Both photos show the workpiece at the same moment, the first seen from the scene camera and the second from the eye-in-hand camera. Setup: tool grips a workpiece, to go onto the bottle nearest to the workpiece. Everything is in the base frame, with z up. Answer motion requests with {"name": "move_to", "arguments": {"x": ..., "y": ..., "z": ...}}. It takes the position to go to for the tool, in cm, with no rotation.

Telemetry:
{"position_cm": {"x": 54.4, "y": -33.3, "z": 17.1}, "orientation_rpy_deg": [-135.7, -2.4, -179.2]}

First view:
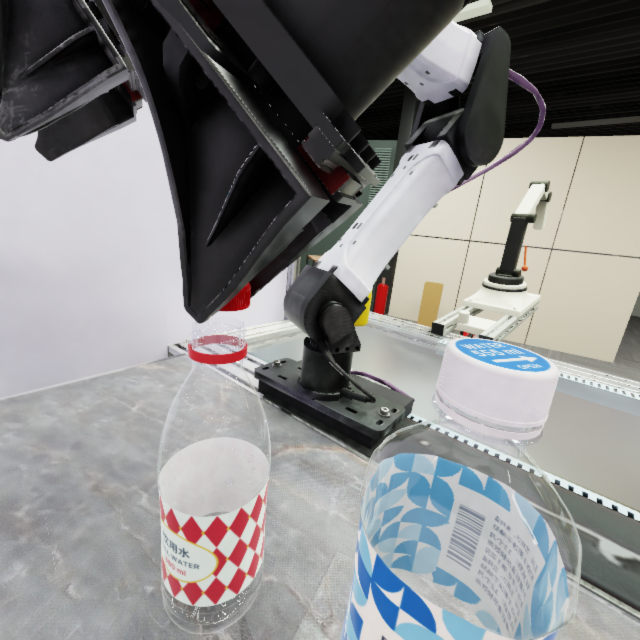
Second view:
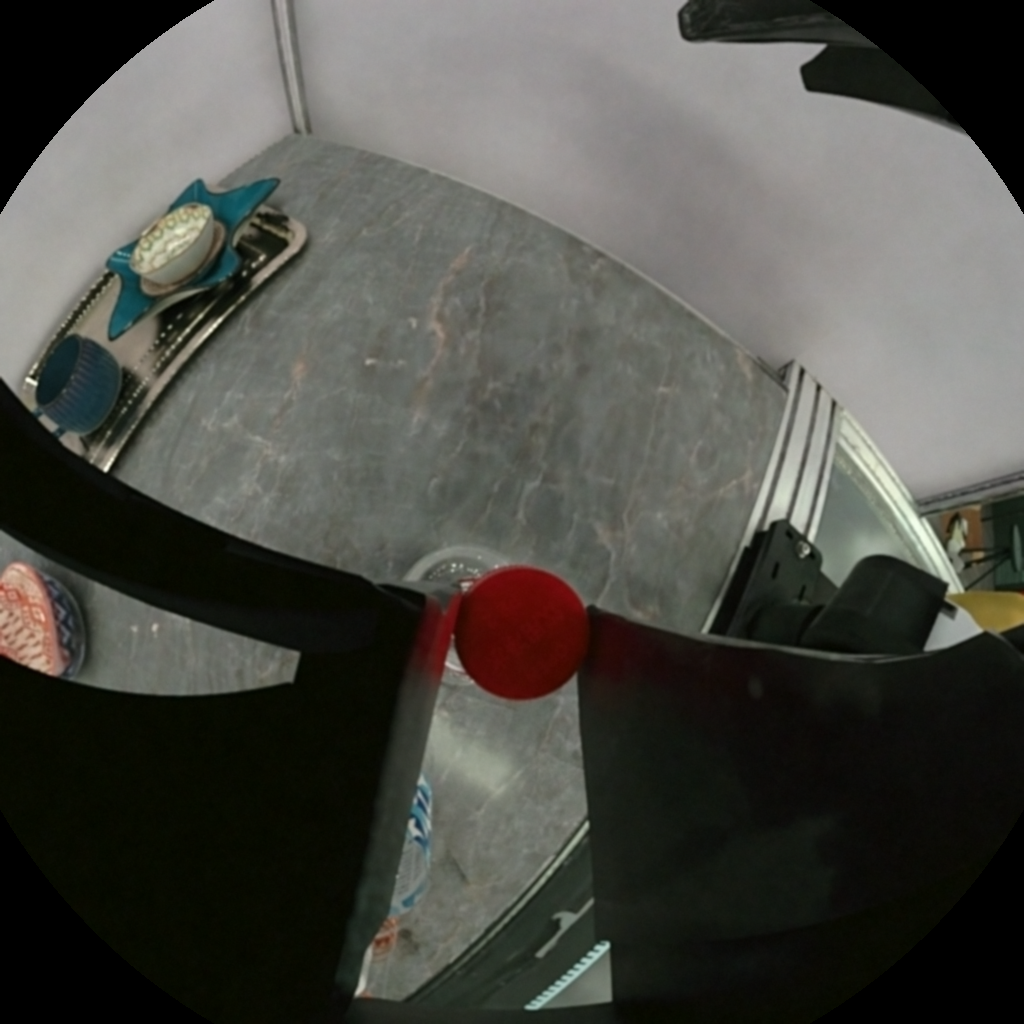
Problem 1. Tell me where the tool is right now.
{"x": 54.4, "y": -33.3, "z": 17.1}

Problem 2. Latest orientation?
[-135.7, -2.4, -179.2]

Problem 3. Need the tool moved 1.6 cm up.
{"name": "move_to", "arguments": {"x": 54.4, "y": -33.3, "z": 18.7}}
